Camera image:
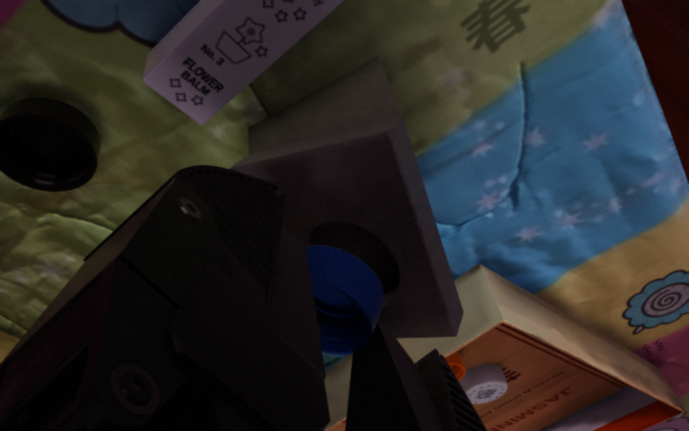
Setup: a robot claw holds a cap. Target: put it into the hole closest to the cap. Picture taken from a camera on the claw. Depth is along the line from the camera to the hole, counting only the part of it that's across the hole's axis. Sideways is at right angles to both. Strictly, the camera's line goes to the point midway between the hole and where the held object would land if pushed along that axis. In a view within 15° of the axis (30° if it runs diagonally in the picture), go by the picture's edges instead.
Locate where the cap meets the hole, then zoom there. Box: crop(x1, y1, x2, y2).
crop(230, 150, 450, 370)
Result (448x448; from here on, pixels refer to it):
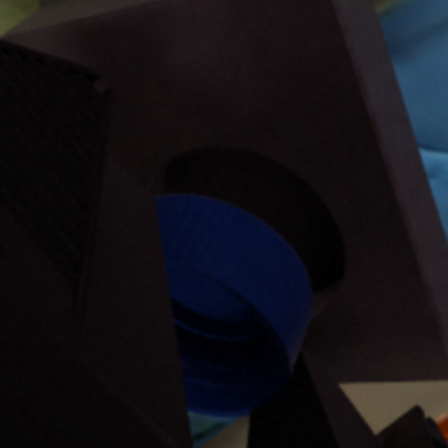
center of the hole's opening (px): (239, 241)
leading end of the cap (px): (214, 268)
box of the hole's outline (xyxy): [142, 146, 344, 329]
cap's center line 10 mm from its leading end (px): (189, 319)
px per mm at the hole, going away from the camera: 4.9
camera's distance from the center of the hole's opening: 16.4 cm
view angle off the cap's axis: 52 degrees
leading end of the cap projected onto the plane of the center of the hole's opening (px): (240, 230)
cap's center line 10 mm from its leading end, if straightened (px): (187, 310)

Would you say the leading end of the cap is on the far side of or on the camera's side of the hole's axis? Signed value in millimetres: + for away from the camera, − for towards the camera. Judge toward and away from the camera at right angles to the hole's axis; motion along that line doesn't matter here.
-1.9

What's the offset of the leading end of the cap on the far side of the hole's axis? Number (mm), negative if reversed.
-1.9

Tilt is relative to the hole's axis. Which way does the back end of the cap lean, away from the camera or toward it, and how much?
Away from the camera, 8 degrees.

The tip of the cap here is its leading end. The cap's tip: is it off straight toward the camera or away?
Toward, by 8°.
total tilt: 10 degrees
